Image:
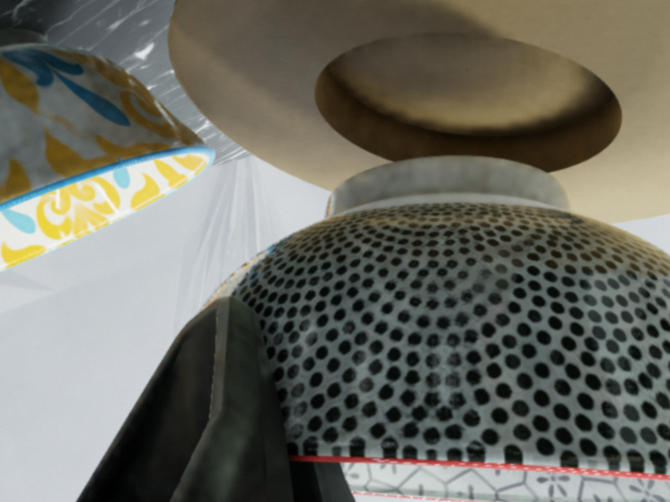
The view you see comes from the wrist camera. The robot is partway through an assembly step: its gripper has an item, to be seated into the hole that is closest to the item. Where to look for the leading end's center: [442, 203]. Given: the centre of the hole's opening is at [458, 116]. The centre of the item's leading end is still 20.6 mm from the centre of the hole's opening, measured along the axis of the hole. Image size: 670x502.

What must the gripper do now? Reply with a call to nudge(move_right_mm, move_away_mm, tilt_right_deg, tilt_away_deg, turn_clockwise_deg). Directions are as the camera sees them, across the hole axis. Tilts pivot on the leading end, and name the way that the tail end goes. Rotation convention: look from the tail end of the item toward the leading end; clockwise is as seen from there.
nudge(0.2, -0.3, -10, 1, 0)
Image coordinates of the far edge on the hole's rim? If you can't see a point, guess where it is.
[448, 174]
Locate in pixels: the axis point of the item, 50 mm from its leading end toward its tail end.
[449, 447]
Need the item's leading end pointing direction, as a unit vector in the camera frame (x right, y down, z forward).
[0.07, -0.94, 0.34]
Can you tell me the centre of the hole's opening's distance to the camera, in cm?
18.1 cm
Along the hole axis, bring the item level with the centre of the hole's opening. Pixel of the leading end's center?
[457, 116]
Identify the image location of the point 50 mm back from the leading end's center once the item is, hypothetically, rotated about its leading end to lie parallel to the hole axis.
[401, 440]
